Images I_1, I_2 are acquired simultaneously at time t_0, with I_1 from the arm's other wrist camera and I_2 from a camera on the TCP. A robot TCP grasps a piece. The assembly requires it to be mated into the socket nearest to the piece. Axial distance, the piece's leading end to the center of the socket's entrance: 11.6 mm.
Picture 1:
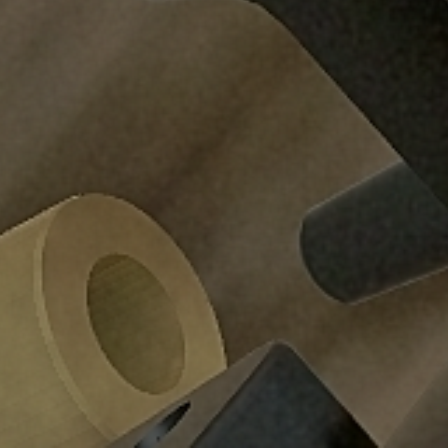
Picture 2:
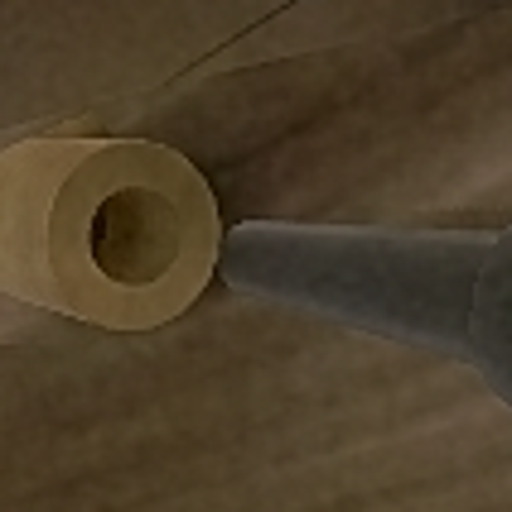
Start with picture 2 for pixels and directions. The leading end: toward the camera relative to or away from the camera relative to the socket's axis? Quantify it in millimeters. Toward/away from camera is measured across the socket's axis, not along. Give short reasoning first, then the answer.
Picture 2: leading end at (243, 257), socket at (135, 236)
Picture 1: leading end at (321, 261), socket at (136, 323)
Let g be the gap along the axis, d the offset away from picture 2's camera, and s the offset downward in picture 2
s ≈ 0.2 mm
In picture 2 it looks 9.8 mm out along the axis: 0.41 g + 0.91 d = 9.8
In picture 1 it looks 12.5 mm out along the axis: 0.82 g + 0.55 d - 0.16 s = 12.5
Solving: g = 11.6 mm, d = 5.6 mm
Answer: away, 5.6 mm

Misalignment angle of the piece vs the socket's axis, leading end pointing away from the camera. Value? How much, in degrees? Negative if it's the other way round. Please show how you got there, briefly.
If it were straight, the piece would be seen about 29° from end-on
It's seen about 33° from end-on
Its tail end leans 33 - 29 = 4° away from the camera, so its leading end points toward the camera
Answer: -4

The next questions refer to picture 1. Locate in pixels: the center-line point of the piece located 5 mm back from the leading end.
(384, 231)

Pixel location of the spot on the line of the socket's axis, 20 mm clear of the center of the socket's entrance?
(374, 204)

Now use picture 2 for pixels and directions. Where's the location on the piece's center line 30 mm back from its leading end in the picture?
(470, 293)

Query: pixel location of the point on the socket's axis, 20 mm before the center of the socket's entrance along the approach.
(235, 253)

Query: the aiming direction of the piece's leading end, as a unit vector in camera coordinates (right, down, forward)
[-0.55, -0.11, 0.83]

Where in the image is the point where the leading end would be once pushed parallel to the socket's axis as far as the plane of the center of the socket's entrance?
(186, 247)

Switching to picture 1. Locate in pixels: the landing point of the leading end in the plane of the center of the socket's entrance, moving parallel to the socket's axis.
(187, 327)

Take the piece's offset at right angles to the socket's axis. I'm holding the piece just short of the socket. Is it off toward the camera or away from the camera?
It's off away from the camera.

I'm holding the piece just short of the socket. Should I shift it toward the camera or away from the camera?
I should shift it toward the camera.
